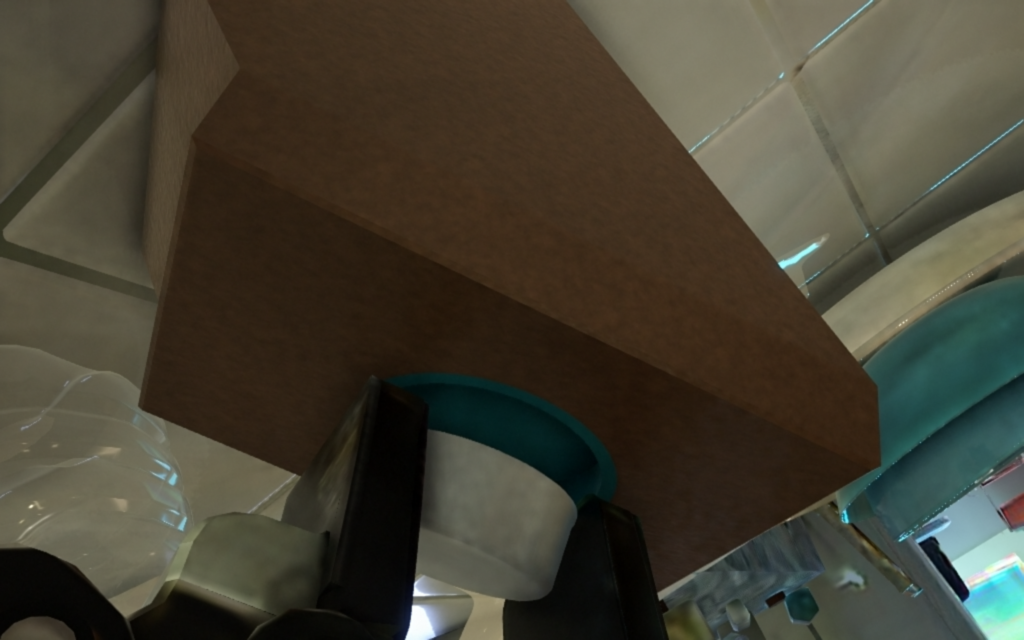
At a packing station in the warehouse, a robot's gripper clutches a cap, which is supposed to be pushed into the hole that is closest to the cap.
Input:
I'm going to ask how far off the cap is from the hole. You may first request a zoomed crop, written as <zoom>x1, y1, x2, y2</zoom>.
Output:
<zoom>220, 120, 740, 640</zoom>
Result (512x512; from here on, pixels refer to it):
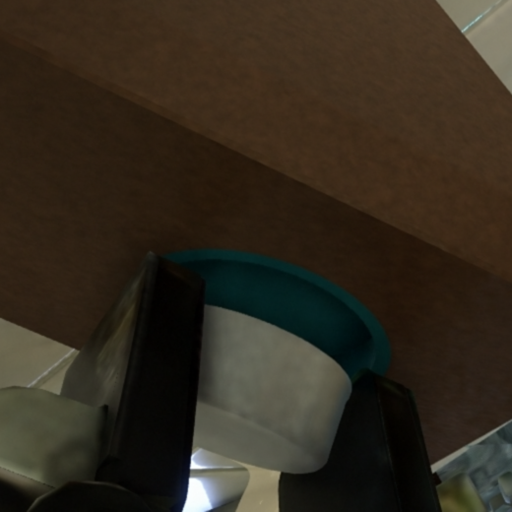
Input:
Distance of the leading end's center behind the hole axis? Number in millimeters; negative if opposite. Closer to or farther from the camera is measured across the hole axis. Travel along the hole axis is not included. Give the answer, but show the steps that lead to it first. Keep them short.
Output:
Leading end at (248,353), hole at (255,333)
Gap along the axis ≈ 4.9 mm
Pushed straight in, it lands at (257,321)
Its miss has a component of 11.6 px toward the viewer
Scale that way ≈ 3.9 px/mm
Offset = 11.6 / 3.9 = 3.0 mm
Answer: -3.0
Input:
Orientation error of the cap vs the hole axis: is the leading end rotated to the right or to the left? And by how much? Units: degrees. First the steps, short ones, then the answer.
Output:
Leading end at (248,353)
10 mm back along its center line: (220,427)
If it were straight, that would be at (227,424)
The difference has a component of 5.9 px to the left
At about 8.21 px/mm, that's 5.9 / 8.21 = 0.7 mm
Its back end leans asin(0.7 / 10) = 4° that way, so its leading end points to the right
Answer: Right, 4°
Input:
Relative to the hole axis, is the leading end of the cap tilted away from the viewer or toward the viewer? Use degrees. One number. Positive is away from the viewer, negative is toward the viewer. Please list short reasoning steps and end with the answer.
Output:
If it were straight, the cap would be seen about 61° from end-on
It's seen about 72° from end-on
Its back end leans 72 - 61 = 11° away from the viewer, so its leading end points toward the viewer
Answer: -11
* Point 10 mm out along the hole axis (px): (236,399)
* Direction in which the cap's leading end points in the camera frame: [0.32, -0.82, 0.47]
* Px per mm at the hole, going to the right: 7.5
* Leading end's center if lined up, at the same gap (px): (246,364)
